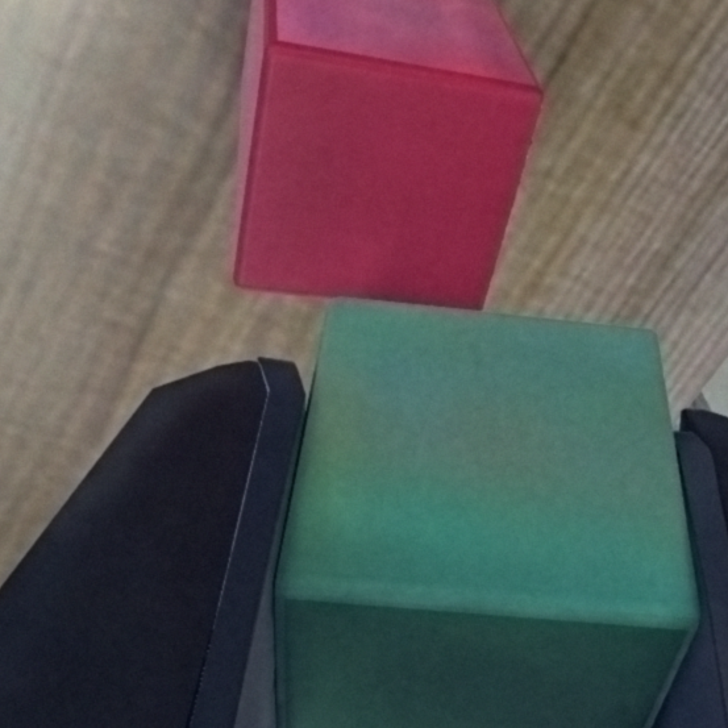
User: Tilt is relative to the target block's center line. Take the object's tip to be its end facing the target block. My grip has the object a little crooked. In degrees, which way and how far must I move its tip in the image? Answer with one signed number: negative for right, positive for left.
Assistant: 11°
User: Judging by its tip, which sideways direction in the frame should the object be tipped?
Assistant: Left
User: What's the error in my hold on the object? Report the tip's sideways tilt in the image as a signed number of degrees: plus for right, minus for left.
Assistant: 11°
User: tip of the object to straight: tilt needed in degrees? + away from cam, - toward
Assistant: +5°
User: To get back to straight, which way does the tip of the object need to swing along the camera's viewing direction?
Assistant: Away from the camera
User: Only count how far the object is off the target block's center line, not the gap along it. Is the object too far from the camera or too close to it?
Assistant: Too far from the camera, by 12.9 mm.
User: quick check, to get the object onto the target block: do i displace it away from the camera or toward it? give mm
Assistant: toward the camera, 12.9 mm
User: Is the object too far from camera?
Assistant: Yes
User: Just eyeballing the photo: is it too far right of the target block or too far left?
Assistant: It's too far right.
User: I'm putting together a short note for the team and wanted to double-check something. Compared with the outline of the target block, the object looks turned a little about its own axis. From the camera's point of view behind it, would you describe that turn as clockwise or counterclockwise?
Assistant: Counterclockwise
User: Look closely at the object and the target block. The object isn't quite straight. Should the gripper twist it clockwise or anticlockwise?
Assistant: clockwise
